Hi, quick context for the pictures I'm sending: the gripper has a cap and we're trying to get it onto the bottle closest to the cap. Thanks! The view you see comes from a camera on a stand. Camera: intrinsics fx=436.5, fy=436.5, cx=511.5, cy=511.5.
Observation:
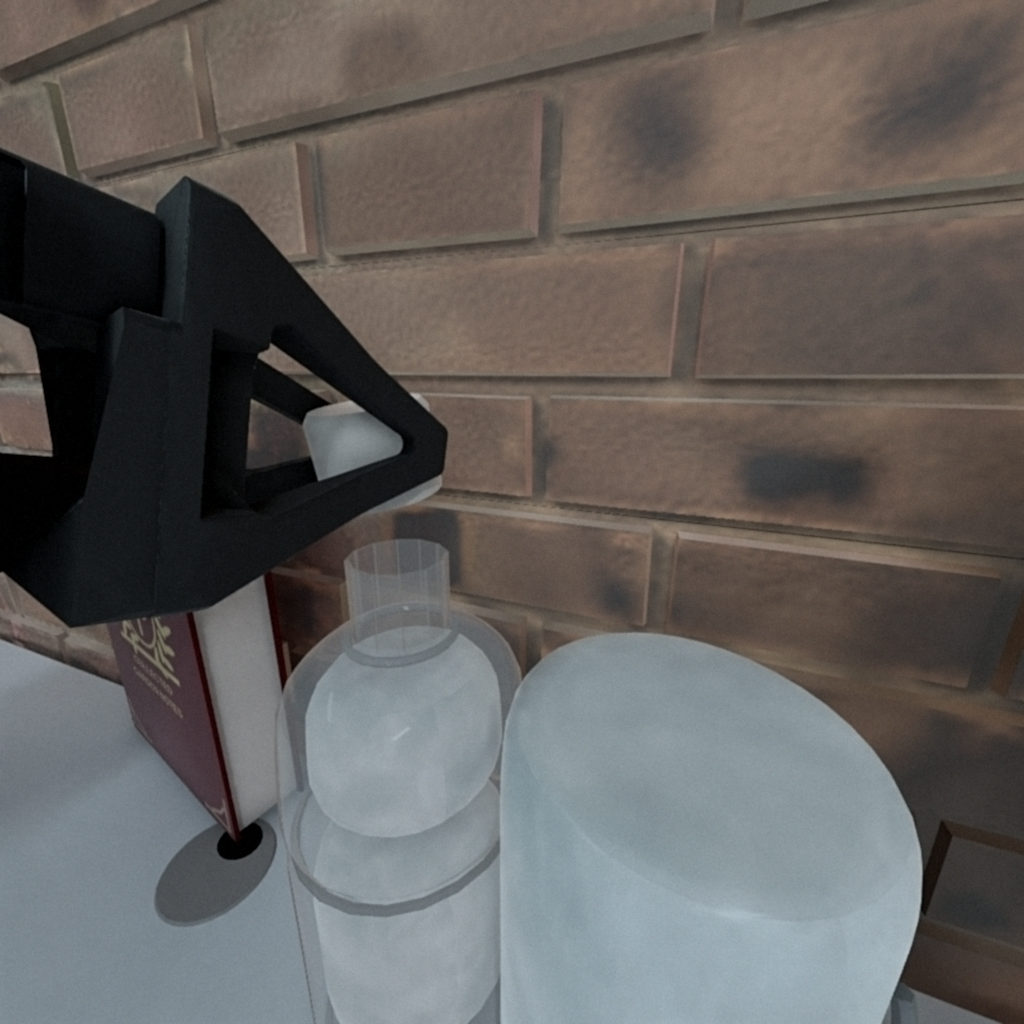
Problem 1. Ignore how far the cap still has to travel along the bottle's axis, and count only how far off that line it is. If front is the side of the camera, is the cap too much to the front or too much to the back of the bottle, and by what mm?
Too much to the back, 11.4 mm.

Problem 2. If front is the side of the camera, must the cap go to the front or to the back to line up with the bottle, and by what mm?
To the front, 11.4 mm.

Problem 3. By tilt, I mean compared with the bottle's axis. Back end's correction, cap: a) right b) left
a

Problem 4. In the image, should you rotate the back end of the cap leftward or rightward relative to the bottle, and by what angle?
Rightward, 9°

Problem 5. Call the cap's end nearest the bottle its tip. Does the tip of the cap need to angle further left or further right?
Further left

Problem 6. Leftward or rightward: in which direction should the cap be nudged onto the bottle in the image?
Rightward

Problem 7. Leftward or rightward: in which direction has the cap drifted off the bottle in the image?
Leftward

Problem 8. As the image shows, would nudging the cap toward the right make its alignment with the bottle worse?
No

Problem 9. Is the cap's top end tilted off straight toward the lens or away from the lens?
Toward the lens, 5 degrees.

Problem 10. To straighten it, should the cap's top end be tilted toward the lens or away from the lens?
Away from the lens, 5 degrees.

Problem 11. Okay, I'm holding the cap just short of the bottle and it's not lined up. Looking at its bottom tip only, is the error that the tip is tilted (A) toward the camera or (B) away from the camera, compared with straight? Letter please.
B
